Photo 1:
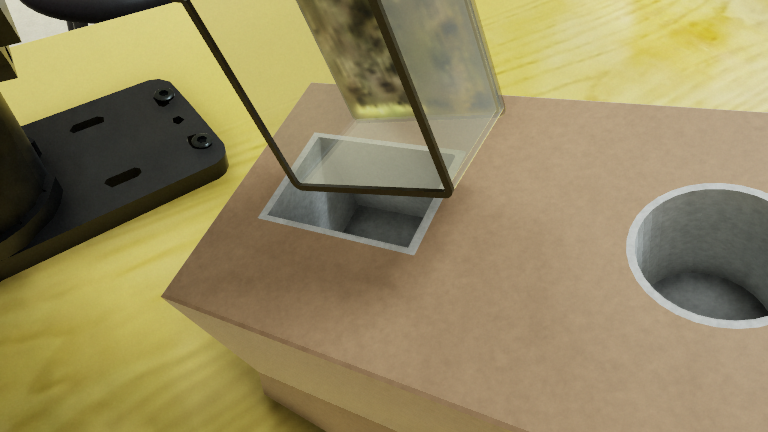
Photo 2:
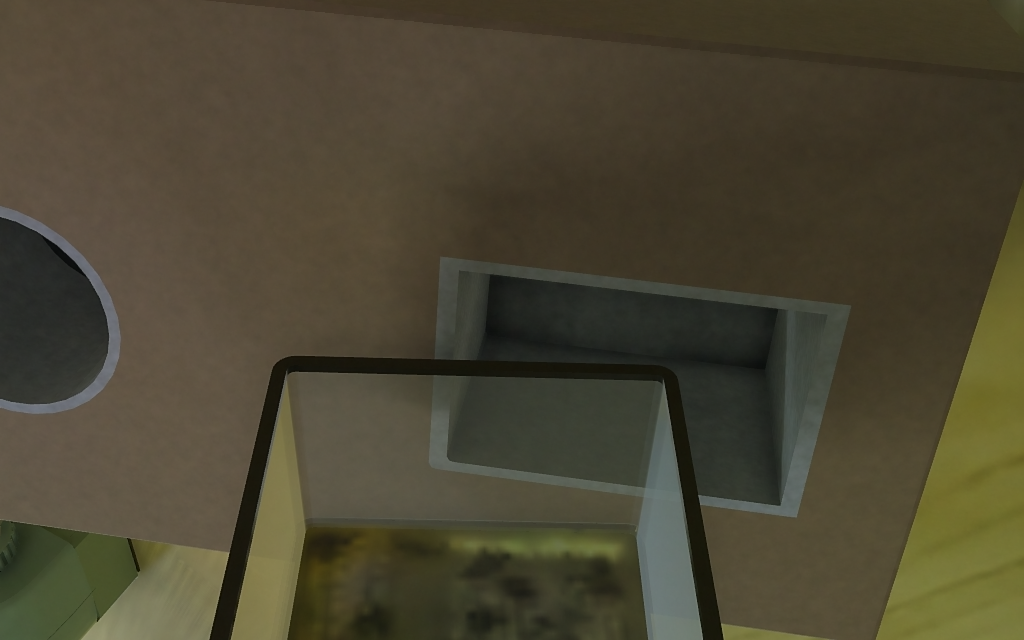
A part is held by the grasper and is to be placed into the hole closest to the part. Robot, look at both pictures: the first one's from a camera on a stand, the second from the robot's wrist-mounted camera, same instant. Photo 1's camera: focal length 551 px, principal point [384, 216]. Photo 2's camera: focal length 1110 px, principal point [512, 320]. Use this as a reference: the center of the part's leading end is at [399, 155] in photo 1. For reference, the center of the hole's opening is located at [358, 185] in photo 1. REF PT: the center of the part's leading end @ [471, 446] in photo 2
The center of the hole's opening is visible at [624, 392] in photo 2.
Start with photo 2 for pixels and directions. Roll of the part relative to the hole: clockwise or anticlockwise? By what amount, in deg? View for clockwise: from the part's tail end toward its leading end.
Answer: 1° anticlockwise
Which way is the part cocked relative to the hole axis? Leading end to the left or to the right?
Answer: left
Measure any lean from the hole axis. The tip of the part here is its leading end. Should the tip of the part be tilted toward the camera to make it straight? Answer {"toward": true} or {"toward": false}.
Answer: {"toward": false}
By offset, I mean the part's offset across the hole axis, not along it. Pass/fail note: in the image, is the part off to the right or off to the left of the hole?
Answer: Off to the left
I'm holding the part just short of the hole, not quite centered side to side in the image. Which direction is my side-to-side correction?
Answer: Rightward.
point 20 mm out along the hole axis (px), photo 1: [327, 130]
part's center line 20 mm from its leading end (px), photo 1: [364, 76]
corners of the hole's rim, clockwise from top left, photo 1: [318, 136], [455, 154], [409, 248], [267, 215]
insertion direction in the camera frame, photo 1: [0.32, 0.59, 0.74]
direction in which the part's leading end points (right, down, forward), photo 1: [0.37, 0.73, 0.58]
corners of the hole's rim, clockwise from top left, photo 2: [455, 269], [827, 314], [781, 506], [447, 461]
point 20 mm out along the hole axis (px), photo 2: [615, 496]
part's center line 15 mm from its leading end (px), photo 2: [468, 553]
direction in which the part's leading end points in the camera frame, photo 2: [-0.01, -0.65, 0.76]
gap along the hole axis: 13.8 mm
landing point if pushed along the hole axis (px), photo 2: [489, 380]
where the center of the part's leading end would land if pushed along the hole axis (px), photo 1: [416, 193]
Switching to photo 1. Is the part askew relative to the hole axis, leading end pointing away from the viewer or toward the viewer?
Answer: toward
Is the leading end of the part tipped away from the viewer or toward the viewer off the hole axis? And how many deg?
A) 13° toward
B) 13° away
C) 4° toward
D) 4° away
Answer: A
